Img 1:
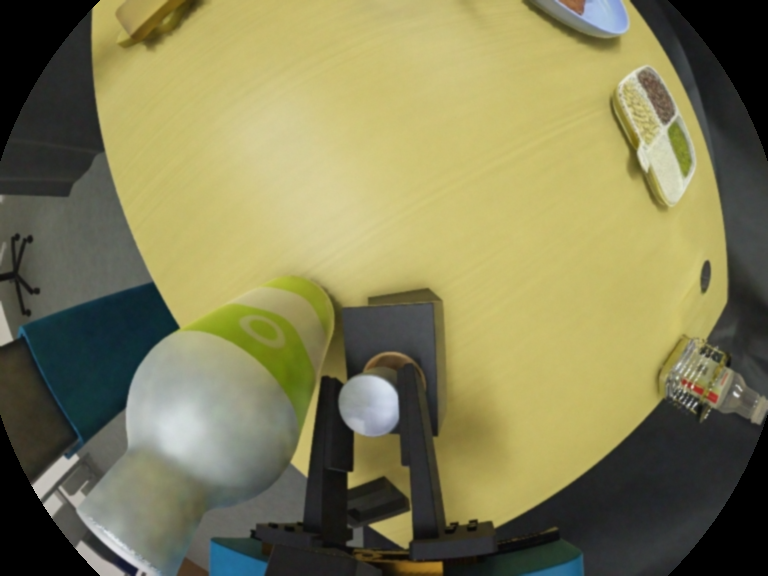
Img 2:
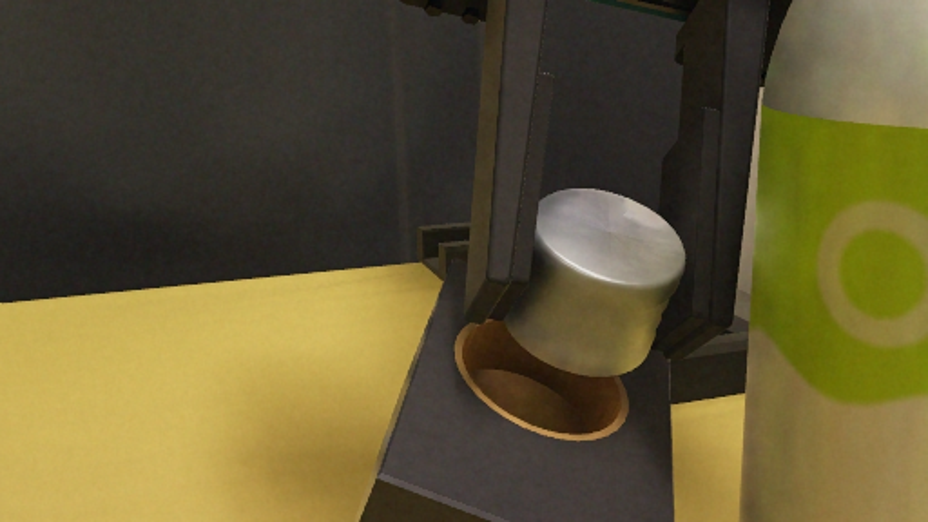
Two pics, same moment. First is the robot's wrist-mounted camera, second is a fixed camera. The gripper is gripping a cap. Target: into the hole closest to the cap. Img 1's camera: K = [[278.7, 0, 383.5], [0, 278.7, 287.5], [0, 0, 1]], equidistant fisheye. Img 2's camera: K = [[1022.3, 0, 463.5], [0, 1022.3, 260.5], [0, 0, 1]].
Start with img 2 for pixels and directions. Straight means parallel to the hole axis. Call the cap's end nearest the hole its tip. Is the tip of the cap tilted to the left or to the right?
The tip is tilted to the right.

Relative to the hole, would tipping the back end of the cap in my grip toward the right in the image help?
Yes

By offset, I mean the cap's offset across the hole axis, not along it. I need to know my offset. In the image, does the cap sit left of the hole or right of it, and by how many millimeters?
Right of it, 2 mm

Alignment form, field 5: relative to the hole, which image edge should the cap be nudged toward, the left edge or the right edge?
Left edge

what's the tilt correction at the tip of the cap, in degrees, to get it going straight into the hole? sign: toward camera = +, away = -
+7°

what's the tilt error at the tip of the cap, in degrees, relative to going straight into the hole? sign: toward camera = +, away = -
-7°

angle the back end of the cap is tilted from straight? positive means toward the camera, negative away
+7°

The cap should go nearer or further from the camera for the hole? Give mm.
Nearer, 2 mm.

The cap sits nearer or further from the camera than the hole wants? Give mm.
Further, 2 mm.
